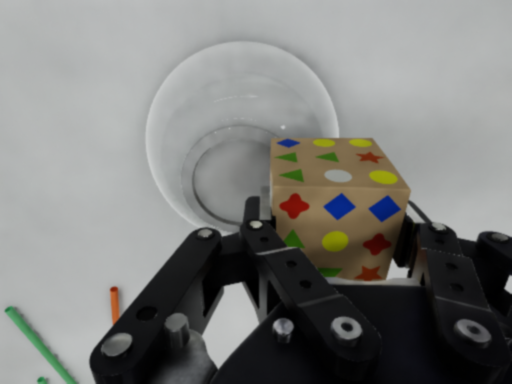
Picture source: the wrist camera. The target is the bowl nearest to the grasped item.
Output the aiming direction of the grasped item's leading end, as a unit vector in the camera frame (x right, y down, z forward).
[0.03, -0.50, 0.87]
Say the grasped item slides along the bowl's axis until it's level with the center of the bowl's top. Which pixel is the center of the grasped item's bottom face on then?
[313, 174]
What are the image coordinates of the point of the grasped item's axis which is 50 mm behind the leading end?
[332, 235]
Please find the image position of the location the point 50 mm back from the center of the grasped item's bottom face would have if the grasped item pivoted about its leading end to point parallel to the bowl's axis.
[338, 234]
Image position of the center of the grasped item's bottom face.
[316, 181]
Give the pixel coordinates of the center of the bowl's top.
[241, 185]
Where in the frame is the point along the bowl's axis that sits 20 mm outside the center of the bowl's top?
[240, 202]
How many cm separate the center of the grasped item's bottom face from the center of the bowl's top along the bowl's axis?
0.96 cm
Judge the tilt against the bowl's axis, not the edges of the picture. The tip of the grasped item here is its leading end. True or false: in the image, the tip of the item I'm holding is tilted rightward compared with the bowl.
True
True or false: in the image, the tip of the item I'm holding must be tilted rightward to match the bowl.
False
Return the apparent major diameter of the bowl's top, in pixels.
122 px
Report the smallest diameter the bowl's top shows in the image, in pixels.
106 px
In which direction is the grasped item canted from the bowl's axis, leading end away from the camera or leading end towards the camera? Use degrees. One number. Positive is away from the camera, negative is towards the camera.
0
